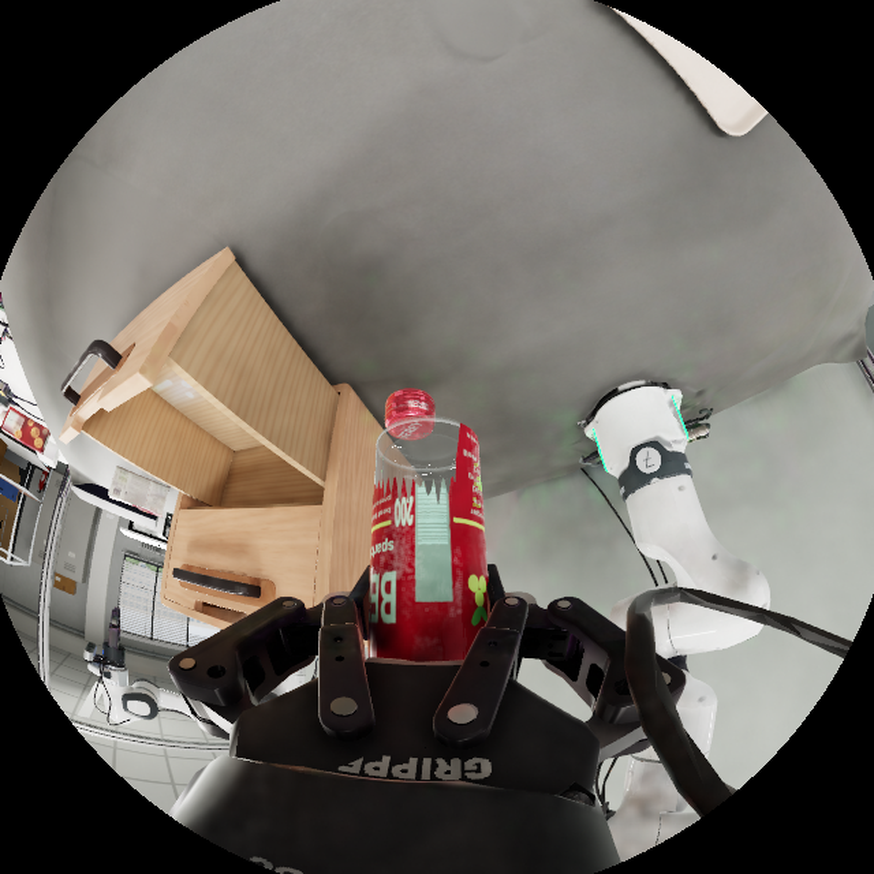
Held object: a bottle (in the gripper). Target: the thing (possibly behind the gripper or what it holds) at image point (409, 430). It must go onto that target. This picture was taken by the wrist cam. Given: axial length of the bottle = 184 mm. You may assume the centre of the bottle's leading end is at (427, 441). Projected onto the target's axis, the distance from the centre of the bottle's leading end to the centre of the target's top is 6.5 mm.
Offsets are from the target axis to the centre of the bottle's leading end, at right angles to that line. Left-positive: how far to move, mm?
9 mm
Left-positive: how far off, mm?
-9 mm
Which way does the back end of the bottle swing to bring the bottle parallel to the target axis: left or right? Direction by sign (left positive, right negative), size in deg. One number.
0
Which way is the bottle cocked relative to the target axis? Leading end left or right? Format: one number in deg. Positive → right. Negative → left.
0
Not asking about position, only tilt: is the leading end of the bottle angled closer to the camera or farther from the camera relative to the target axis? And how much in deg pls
3° farther
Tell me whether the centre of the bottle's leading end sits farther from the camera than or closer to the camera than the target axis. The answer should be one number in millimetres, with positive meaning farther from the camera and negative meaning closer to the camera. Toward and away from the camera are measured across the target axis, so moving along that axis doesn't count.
0
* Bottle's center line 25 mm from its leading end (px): (427, 483)
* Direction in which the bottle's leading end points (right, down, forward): [-0.02, -0.84, 0.54]
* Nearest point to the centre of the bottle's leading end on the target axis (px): (409, 440)
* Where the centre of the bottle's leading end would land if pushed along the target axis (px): (427, 430)
